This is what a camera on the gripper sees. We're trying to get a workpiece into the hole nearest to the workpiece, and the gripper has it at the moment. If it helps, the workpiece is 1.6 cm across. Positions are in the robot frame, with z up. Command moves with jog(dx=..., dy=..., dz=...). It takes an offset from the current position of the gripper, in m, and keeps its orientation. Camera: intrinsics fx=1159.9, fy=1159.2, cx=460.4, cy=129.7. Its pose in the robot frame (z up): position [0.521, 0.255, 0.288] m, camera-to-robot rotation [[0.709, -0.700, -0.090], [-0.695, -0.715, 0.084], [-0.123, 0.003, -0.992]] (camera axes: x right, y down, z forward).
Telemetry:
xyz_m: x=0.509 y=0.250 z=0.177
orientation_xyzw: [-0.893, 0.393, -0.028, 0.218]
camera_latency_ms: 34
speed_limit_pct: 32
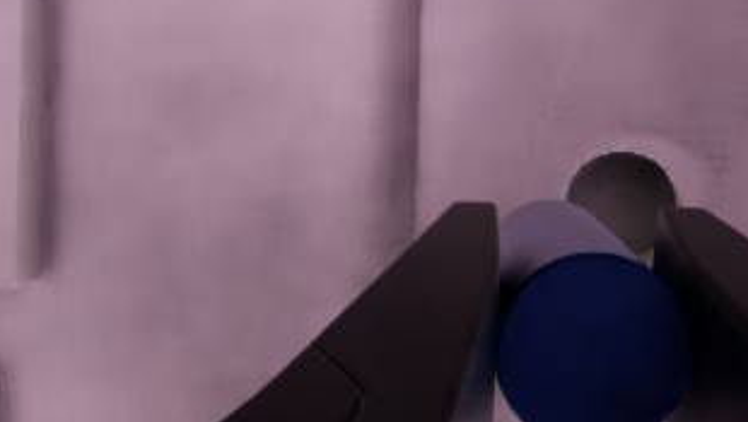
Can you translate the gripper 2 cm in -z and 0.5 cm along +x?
jog(dx=0.005, dy=0.000, dz=-0.020)
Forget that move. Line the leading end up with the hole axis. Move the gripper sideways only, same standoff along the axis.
jog(dx=0.010, dy=-0.003, dz=0.000)
